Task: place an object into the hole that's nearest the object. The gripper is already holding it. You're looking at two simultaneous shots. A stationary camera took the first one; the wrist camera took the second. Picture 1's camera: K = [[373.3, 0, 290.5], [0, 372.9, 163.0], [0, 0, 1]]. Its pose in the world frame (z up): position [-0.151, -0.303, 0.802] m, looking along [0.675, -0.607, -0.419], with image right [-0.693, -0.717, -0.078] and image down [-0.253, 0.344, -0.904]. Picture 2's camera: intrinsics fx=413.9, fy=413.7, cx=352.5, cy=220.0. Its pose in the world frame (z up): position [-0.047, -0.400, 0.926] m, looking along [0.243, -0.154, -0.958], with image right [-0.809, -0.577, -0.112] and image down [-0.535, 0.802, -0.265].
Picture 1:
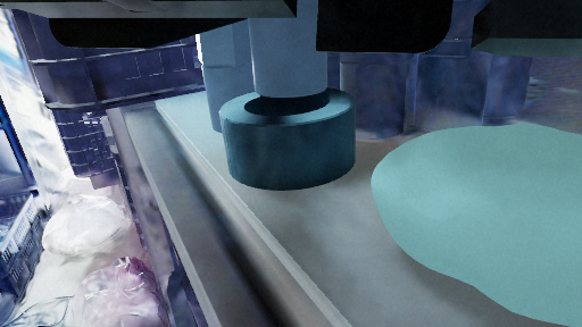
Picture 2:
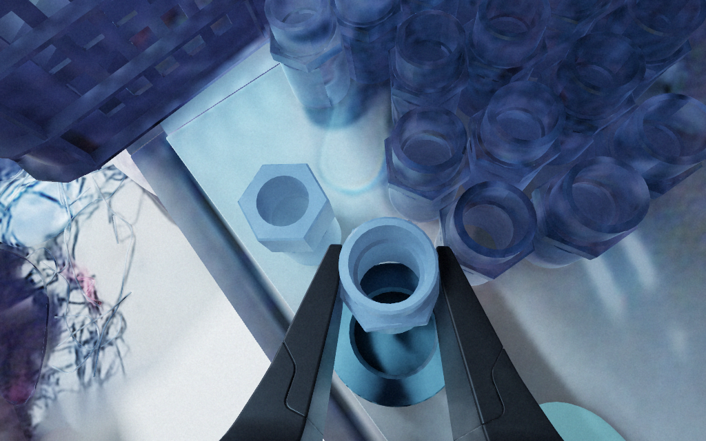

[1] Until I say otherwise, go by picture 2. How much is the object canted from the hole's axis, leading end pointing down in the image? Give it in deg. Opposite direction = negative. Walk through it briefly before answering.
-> Leading end at (390, 292)
50 mm back along its center line: (388, 267)
If it were straight, that would be at (385, 274)
The difference has a component of 7.3 px up in the image
At about 3.67 px/mm, that's 7.3 / 3.67 = 2.0 mm
Its rear end leans asin(2.0 / 50) = 2° that way, so its leading end points down in the image
Final answer: +2
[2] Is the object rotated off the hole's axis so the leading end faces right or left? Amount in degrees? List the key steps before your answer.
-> Leading end at (390, 292)
50 mm back along its center line: (388, 267)
If it were straight, that would be at (385, 274)
The difference has a component of 2.8 px right
At about 3.69 px/mm, that's 2.8 / 3.69 = 0.8 mm
Its rear end leans asin(0.8 / 50) = 1° that way, so its leading end points left
Final answer: Left, 1°
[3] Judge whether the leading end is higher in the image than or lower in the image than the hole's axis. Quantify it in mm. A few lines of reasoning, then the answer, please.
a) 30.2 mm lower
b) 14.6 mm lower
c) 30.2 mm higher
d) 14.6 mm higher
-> Leading end at (390, 292), hole at (393, 331)
Gap along the axis ≈ 1.4 mm
Pushed straight in, it lands at (390, 293)
Its miss has a component of 38.6 px up in the image
Scale that way ≈ 2.65 px/mm
Offset = 38.6 / 2.65 = 14.6 mm
Final answer: d
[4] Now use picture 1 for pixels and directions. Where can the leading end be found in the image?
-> (291, 89)
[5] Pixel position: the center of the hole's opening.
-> (286, 102)
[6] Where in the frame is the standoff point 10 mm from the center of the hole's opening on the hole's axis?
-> (284, 77)
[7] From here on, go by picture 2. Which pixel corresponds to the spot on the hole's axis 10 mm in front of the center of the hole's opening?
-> (392, 331)
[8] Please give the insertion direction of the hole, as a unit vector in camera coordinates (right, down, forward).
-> [0.11, 0.26, 0.96]
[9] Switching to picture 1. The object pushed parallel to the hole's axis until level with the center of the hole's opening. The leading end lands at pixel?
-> (291, 93)
